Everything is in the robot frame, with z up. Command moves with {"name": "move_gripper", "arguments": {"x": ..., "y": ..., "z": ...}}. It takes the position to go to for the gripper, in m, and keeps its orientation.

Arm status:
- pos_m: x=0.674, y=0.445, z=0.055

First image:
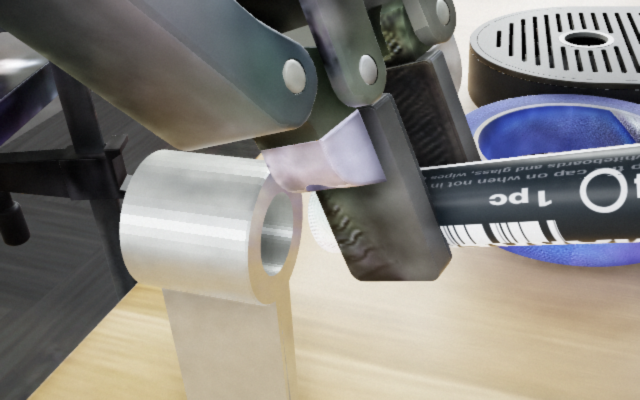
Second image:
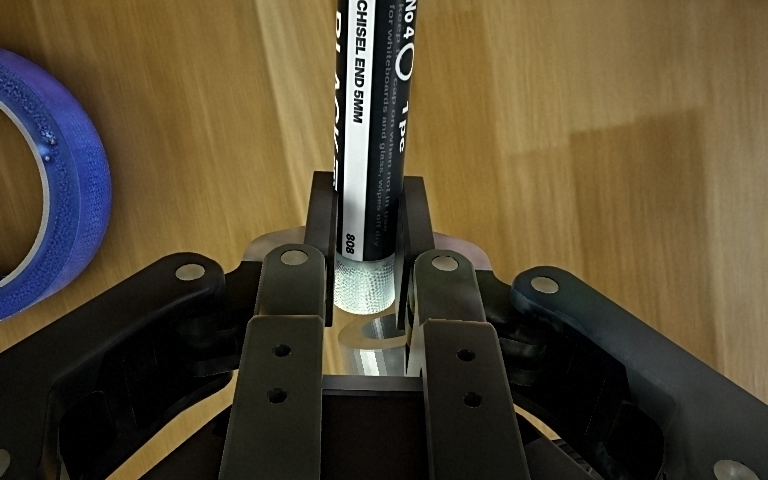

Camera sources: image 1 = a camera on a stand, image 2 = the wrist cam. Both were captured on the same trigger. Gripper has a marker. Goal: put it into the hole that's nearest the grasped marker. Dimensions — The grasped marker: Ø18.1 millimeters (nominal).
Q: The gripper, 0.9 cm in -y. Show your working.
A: Now at x=0.674, y=0.445, z=0.055
Move by x=0.000, y=-0.009, z=0.000
x: 0.674 + 0.000 = 0.674
y: 0.445 - 0.009 = 0.436
z: 0.055 + 0.000 = 0.055
Final answer: {"name": "move_gripper", "arguments": {"x": 0.674, "y": 0.436, "z": 0.055}}
